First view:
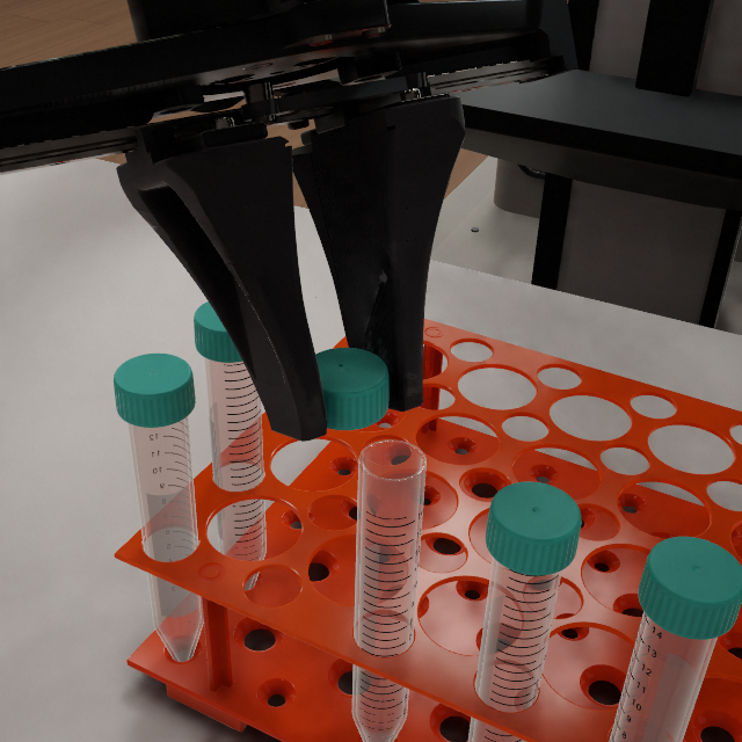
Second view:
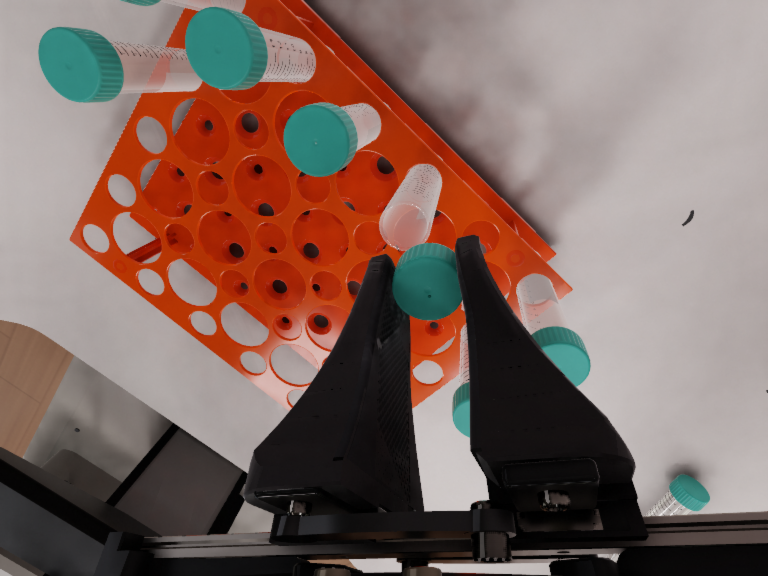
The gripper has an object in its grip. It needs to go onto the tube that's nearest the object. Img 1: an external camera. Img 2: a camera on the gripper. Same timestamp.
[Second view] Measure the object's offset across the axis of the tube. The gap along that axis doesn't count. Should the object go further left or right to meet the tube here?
left

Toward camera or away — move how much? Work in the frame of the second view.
9.5 mm toward the camera.

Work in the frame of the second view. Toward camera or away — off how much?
9.5 mm away from the camera.
